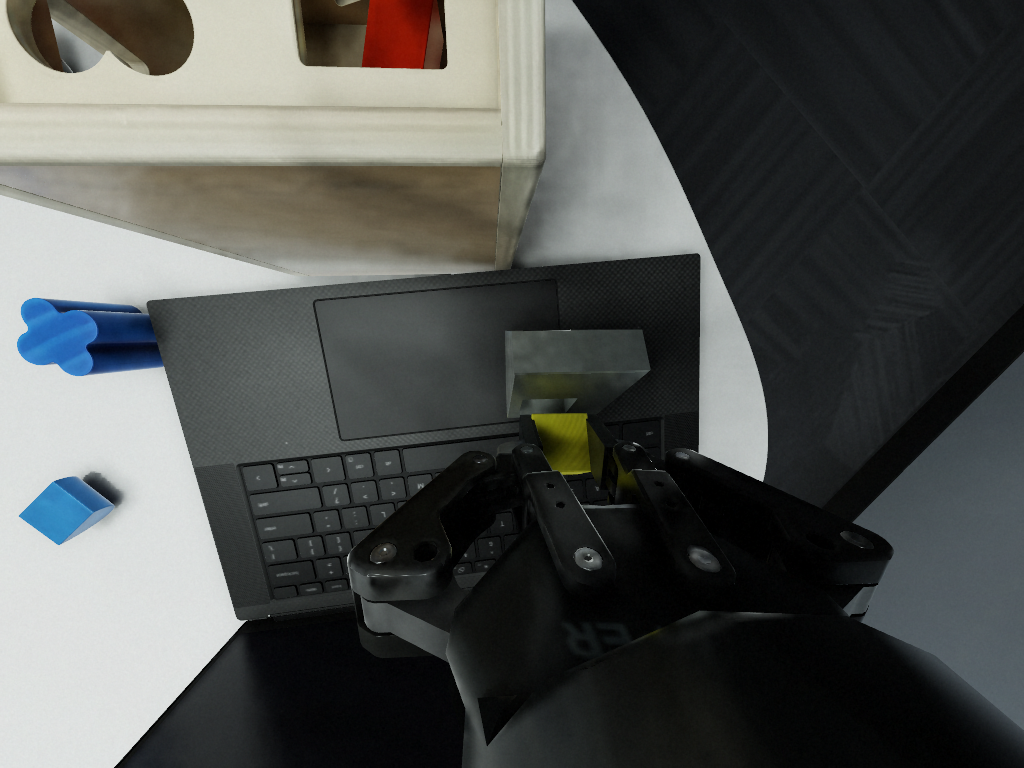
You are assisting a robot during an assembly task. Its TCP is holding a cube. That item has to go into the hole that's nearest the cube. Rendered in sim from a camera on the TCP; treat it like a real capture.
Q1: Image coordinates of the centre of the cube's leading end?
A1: (554,419)

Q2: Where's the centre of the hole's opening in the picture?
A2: (545,407)

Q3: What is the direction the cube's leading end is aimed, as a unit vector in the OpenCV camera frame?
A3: [-0.02, -0.95, 0.31]

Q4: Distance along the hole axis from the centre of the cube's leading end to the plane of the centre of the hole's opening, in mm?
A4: 8.8 mm

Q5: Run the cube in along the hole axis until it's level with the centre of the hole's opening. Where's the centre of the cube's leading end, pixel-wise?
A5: (553,404)

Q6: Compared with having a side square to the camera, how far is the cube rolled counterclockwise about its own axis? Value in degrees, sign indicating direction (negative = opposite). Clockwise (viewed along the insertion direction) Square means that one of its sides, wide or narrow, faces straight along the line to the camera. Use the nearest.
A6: -10.6

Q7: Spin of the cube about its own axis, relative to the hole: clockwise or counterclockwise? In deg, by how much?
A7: Counterclockwise, 0.6 deg

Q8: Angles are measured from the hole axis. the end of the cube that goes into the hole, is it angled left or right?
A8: right

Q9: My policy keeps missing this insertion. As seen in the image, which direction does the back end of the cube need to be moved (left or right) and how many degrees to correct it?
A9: Right, 1.7 degrees

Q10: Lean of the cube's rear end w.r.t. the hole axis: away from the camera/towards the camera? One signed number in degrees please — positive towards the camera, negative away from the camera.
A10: -1.3

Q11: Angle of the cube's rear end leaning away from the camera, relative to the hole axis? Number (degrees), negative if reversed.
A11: +1.3
